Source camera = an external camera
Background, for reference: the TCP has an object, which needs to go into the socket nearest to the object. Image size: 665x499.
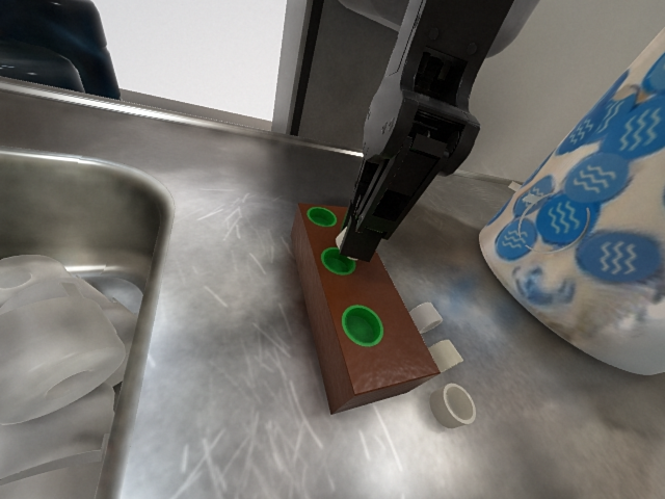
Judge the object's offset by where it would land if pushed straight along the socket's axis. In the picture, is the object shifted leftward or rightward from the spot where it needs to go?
It's shifted rightward.

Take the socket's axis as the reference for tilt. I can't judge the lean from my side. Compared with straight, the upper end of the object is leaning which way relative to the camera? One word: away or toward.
away

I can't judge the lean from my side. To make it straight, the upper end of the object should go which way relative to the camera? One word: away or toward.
toward

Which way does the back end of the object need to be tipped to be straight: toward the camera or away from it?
The back end needs to be tipped toward the camera.

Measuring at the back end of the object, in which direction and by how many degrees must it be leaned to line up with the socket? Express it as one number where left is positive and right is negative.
+17°

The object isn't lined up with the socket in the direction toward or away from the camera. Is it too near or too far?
Too far
